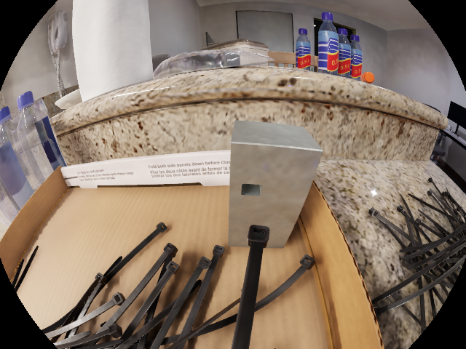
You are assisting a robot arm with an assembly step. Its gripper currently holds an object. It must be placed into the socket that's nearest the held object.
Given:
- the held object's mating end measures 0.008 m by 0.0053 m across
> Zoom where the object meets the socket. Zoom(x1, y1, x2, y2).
zoom(170, 160, 350, 340)
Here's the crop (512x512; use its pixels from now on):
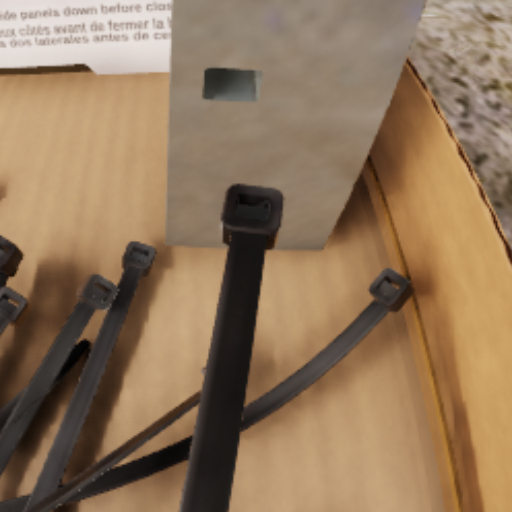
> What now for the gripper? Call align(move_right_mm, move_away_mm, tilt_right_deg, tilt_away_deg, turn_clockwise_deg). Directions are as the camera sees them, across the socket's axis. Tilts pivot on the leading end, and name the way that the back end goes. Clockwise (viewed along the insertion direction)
align(-2.3, 2.0, 0, 0, 4)
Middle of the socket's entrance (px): [232, 85]
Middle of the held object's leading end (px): [252, 192]
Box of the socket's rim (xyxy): [202, 66, 264, 102]
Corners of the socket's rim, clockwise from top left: [204, 66], [264, 70], [258, 102], [202, 99]
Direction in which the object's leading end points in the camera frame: [0.06, -0.57, 0.82]
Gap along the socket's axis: 24.7 mm
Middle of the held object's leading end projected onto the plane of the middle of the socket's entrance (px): [245, 75]
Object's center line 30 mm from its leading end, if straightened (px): [258, 420]
